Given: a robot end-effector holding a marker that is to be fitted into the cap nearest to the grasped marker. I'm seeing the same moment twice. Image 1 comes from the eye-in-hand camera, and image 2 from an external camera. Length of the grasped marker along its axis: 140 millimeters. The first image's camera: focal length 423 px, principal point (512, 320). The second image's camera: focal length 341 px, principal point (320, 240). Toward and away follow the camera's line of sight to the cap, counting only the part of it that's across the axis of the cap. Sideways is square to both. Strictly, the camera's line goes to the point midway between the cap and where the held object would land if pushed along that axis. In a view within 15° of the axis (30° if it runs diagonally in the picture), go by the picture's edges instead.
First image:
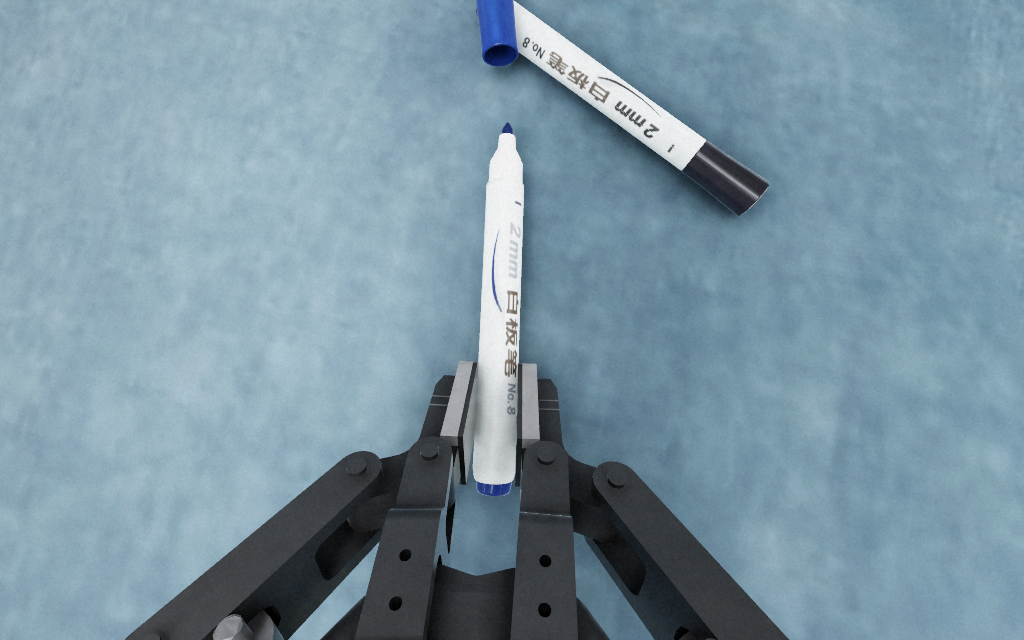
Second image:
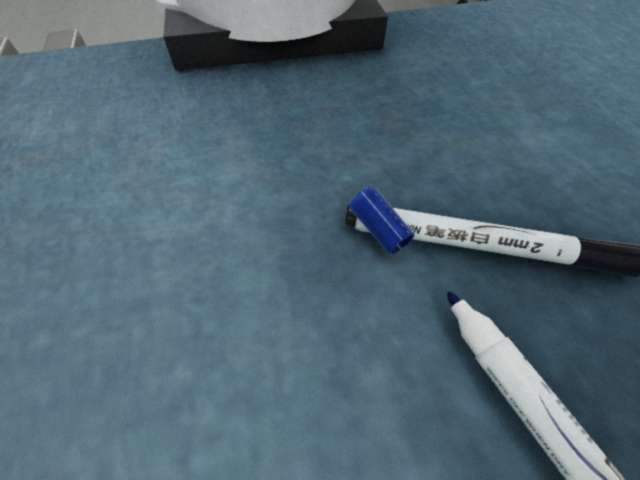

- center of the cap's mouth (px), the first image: (500, 55)
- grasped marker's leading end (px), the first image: (507, 123)
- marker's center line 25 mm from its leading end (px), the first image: (505, 183)
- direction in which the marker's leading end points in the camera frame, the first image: [0.03, -0.99, 0.13]
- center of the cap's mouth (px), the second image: (402, 244)
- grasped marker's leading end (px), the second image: (448, 292)
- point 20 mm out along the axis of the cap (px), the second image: (431, 278)
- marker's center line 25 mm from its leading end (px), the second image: (489, 345)
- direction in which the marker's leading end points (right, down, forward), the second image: [-0.44, -0.74, 0.51]
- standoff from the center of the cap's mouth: 29 mm
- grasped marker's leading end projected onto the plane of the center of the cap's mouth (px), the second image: (404, 241)
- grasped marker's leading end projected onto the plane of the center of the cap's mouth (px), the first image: (500, 50)
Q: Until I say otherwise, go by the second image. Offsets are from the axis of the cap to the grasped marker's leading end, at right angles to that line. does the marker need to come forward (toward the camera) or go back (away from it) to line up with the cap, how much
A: back, 3 mm
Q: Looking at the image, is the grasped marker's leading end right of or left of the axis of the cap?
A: right
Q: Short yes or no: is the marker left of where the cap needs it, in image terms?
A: No
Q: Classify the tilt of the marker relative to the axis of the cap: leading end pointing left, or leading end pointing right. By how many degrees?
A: 2.7 degrees right
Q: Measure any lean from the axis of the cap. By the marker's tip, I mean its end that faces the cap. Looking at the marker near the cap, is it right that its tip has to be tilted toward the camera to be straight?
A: Yes
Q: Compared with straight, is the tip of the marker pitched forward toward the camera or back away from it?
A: The tip is pitched back away from the camera.
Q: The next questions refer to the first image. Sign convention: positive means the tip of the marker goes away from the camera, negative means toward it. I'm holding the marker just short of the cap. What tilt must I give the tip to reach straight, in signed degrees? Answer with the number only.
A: -7.7
